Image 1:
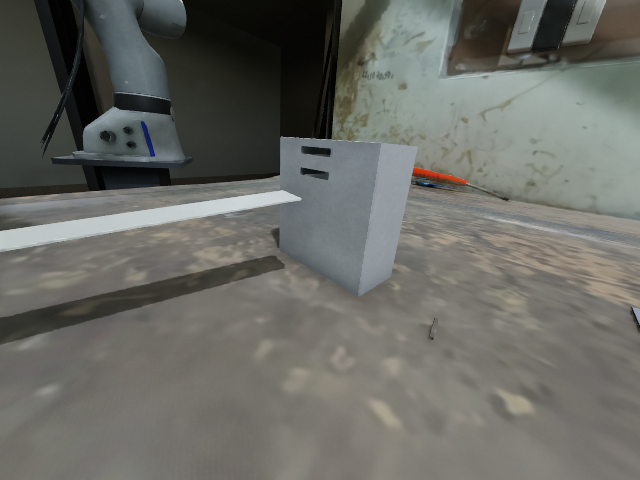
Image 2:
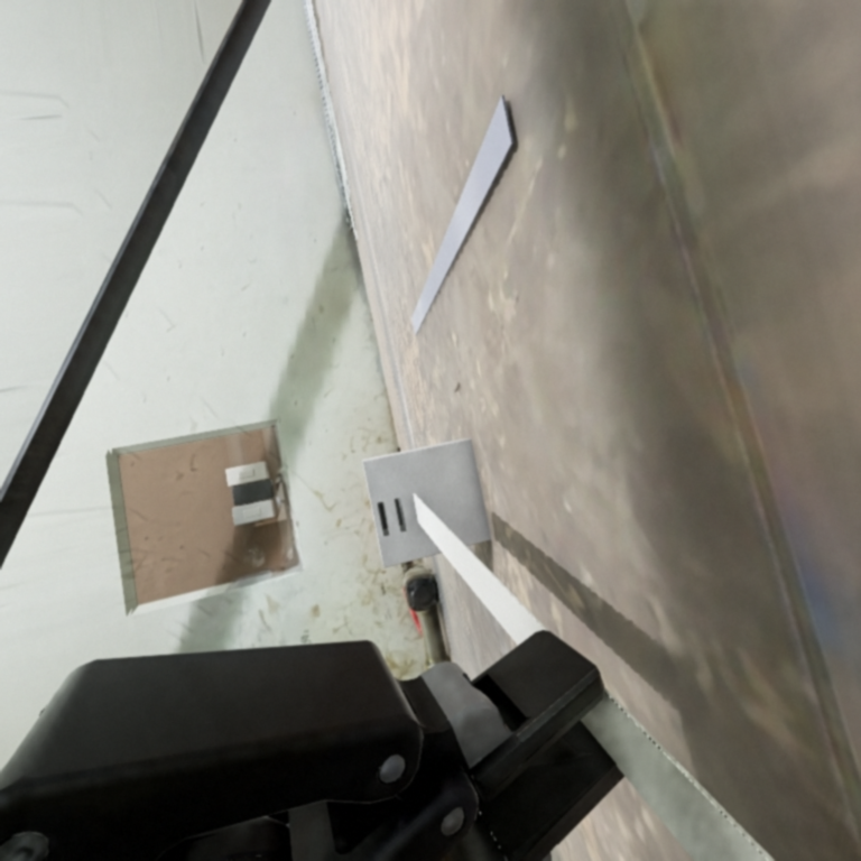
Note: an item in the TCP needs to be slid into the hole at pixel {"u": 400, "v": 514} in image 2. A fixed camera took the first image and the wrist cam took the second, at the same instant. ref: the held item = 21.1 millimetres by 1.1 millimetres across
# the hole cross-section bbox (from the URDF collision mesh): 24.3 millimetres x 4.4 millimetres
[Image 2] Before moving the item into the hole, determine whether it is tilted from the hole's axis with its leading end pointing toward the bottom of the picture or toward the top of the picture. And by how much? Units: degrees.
9° up
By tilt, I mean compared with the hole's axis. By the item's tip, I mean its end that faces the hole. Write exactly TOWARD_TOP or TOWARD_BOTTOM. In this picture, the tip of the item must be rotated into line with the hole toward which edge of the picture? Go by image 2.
TOWARD_BOTTOM
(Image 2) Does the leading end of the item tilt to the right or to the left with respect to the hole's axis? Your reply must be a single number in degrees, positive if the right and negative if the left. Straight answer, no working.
-7
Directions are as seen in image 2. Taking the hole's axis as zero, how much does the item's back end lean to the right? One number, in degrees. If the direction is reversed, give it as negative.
+7
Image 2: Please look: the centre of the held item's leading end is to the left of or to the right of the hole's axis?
right
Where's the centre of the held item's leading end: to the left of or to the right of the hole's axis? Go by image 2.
right
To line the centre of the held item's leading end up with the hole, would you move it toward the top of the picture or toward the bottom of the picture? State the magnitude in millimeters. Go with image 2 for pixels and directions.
7.8 mm down
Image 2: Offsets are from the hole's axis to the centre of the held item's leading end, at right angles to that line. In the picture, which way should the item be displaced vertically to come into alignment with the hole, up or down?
Down
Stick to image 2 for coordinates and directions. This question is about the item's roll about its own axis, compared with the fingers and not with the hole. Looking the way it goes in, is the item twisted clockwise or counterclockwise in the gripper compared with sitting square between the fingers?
It's twisted clockwise in the gripper.
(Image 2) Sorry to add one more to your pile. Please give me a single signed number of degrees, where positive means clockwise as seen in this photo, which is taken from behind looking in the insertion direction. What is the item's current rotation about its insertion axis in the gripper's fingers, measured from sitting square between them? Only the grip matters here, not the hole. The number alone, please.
9
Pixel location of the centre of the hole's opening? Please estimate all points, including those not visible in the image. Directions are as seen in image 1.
[313, 173]
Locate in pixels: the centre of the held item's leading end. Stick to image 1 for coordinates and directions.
[291, 194]
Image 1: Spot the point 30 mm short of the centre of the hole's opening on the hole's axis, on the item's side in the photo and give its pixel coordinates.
[270, 175]
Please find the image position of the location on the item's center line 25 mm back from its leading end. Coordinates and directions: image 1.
[245, 202]
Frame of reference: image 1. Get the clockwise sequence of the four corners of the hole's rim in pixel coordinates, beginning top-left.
[300, 167], [328, 172], [328, 180], [300, 174]
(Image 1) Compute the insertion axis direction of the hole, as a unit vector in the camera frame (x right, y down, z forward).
[0.71, -0.22, 0.67]
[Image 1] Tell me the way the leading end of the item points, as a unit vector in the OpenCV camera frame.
[0.82, -0.24, 0.51]
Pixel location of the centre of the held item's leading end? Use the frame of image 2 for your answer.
[416, 508]
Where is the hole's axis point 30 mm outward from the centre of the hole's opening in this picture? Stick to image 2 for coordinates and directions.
[405, 522]
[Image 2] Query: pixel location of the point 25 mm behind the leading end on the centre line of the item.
[427, 520]
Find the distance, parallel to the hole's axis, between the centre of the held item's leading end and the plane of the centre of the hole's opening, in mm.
21.0 mm
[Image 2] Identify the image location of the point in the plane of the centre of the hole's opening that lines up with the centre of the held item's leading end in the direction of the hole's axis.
[412, 503]
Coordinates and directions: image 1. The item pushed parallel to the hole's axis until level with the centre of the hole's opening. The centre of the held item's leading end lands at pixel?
[319, 191]
